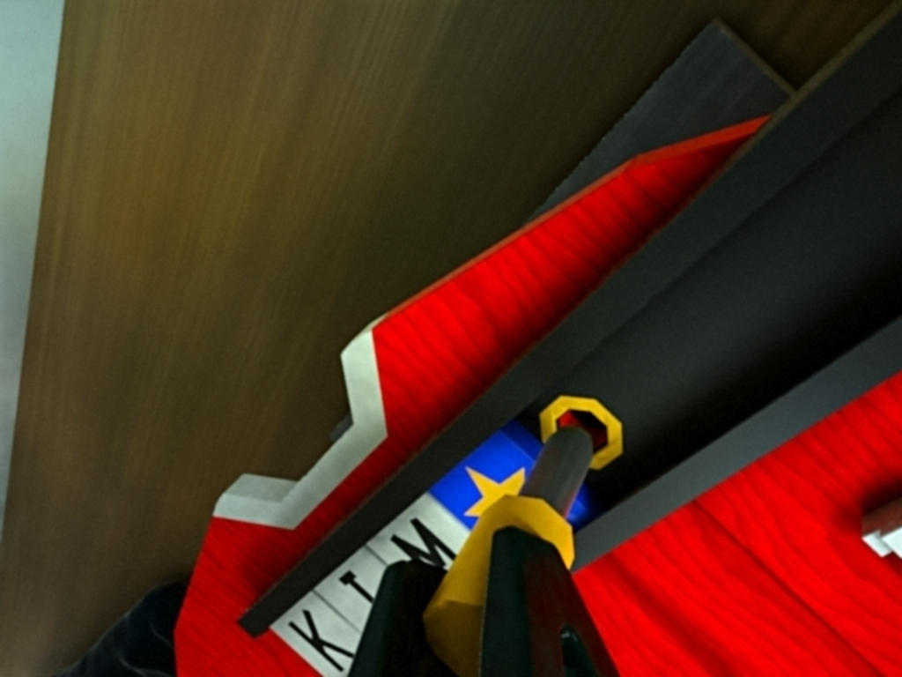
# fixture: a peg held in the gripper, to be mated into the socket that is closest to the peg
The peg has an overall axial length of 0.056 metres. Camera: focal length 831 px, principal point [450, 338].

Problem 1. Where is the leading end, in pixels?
[574, 439]
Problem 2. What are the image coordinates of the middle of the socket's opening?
[580, 433]
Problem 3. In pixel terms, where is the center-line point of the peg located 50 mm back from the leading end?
[487, 615]
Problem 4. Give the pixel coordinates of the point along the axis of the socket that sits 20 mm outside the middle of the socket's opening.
[552, 488]
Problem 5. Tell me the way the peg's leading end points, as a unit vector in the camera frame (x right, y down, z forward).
[0.39, -0.44, 0.81]
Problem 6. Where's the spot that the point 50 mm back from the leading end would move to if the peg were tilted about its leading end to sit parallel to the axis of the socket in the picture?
[483, 619]
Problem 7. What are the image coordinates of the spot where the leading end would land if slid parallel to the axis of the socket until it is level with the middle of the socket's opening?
[589, 410]
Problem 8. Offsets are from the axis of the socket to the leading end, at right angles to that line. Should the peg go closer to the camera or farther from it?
Farther
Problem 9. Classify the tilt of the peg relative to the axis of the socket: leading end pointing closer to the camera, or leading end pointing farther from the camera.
Farther
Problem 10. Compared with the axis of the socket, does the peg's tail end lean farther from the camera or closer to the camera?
Closer
